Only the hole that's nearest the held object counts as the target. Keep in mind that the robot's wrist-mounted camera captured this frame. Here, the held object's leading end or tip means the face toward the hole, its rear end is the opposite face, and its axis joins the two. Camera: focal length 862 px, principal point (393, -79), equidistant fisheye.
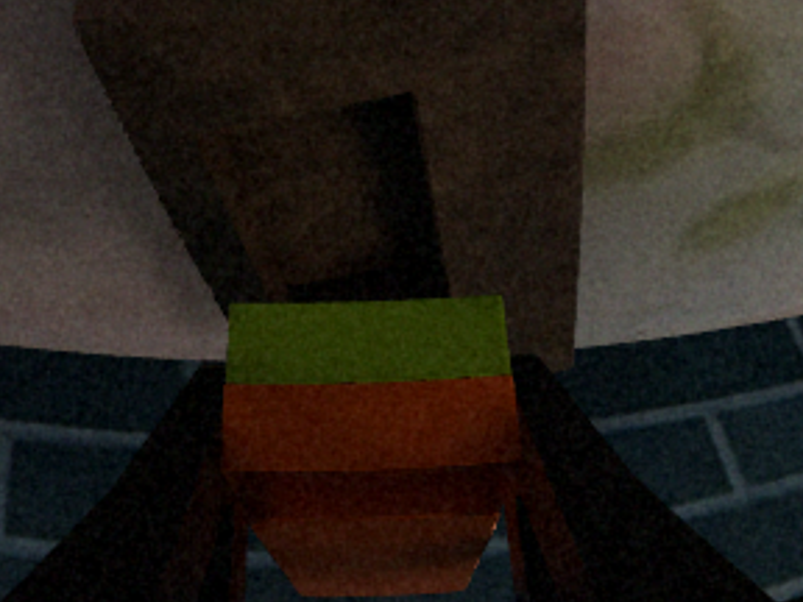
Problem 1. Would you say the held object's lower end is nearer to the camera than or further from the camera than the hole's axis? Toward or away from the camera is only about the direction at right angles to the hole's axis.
Nearer
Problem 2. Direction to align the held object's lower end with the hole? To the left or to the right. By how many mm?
Left, 0.6 mm
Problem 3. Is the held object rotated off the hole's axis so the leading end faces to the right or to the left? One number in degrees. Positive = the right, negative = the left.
7
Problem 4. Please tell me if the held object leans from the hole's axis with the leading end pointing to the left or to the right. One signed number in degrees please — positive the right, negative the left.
7
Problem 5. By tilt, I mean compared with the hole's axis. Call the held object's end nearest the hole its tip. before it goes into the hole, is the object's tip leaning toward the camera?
yes
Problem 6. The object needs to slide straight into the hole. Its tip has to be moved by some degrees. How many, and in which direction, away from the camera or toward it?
4 degrees, away from the camera.
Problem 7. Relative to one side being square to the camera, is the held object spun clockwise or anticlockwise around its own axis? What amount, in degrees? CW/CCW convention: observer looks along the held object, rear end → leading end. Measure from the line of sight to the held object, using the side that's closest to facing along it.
Anticlockwise, 1 degree
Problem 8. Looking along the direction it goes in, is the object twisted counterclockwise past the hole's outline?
No.
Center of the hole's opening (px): (343, 242)
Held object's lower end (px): (372, 400)
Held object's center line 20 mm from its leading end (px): (377, 533)
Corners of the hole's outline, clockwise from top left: (192, 133), (415, 90), (454, 316), (293, 346)
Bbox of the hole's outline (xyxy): [192, 90, 454, 346]
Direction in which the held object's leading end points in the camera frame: [-0.04, -0.60, 0.80]
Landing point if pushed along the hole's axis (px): (346, 236)
